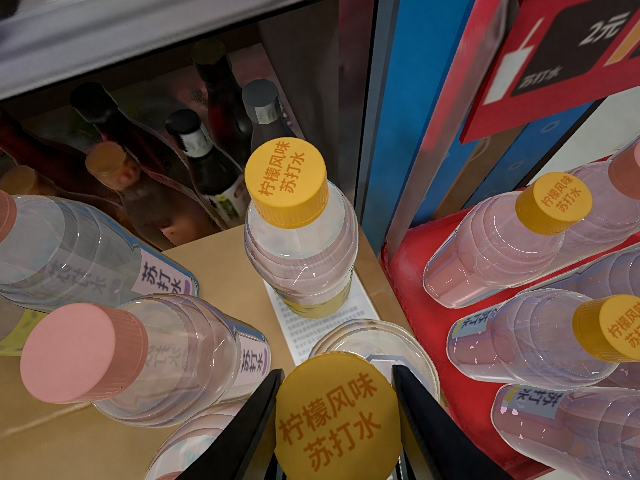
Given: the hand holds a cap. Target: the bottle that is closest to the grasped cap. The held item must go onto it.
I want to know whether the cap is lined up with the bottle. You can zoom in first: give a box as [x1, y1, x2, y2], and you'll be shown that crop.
[190, 150, 520, 480]
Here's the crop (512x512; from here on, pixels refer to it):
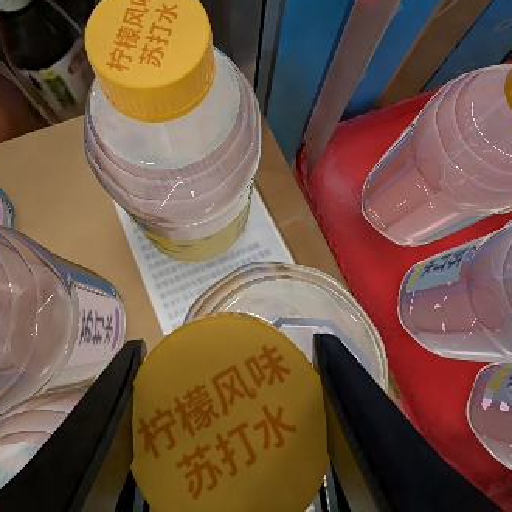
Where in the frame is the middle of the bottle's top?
(307, 386)
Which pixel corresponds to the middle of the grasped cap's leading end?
(228, 405)
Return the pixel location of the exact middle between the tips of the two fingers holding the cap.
(226, 369)
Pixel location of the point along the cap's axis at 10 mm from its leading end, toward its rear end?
(227, 414)
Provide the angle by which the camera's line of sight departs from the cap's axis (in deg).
8
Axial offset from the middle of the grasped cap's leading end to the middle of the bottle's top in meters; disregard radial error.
Hard to tell from nearly end-on: probably 0.0000 to 0.0070 m. A look from the side would settle it.
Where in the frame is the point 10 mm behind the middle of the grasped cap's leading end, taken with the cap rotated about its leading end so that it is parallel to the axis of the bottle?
(228, 412)
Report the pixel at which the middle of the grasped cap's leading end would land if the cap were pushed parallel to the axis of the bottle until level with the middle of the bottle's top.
(228, 401)
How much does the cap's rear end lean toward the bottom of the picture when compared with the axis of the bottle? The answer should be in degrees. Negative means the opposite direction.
1
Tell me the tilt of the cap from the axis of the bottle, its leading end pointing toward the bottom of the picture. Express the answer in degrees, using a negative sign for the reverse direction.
-1
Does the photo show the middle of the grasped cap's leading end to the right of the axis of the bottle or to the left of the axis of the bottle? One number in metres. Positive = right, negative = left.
-0.0147
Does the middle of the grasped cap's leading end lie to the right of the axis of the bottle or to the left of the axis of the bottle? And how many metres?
0.0147 m left
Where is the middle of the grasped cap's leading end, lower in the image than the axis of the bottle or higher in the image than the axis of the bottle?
lower
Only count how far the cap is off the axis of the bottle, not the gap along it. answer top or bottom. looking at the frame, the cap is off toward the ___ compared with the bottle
bottom
